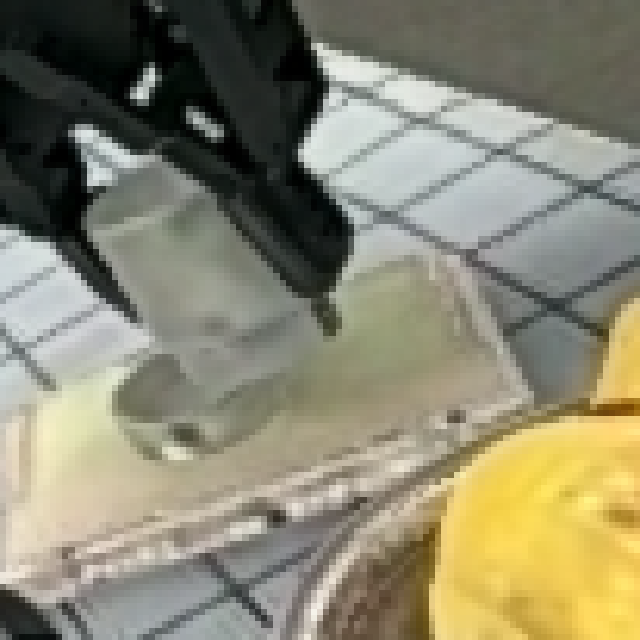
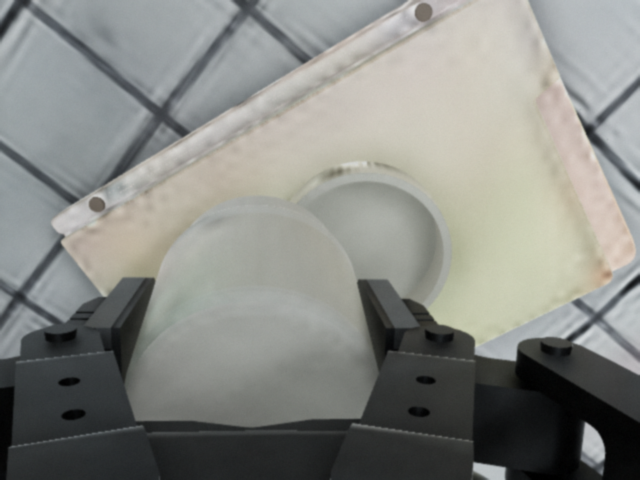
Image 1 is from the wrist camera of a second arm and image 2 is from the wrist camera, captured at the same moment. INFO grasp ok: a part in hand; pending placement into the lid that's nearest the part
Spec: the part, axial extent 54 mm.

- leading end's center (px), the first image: [264, 345]
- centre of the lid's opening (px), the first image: [187, 376]
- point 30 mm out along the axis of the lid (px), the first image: [135, 292]
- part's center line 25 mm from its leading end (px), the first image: [217, 268]
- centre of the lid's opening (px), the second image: [364, 257]
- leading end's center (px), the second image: [258, 271]
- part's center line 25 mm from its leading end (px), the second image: [256, 324]
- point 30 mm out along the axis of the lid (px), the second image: [373, 309]
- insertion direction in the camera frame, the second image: [-0.01, -0.36, 0.93]
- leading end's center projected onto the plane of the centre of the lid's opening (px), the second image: [260, 260]
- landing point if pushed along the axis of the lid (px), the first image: [277, 366]

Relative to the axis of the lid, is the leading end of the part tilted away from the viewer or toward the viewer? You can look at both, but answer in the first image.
toward

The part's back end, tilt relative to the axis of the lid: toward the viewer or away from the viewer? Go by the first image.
away

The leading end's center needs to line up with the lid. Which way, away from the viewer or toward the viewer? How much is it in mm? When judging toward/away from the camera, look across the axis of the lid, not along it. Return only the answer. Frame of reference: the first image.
17 mm away

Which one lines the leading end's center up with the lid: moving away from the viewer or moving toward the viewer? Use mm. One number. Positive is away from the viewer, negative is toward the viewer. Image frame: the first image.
17

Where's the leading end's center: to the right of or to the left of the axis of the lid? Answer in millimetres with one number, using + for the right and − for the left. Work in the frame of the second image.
-28

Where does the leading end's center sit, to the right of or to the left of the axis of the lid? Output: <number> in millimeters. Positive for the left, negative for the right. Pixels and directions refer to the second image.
28
